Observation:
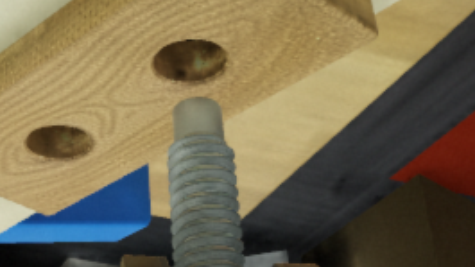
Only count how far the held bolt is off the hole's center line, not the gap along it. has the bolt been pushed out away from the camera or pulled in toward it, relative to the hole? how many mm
pulled in toward the camera, 1.8 mm

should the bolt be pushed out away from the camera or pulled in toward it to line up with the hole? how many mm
pushed out away from the camera, 1.8 mm

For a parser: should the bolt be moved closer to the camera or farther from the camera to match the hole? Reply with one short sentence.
It should be moved farther from the camera.
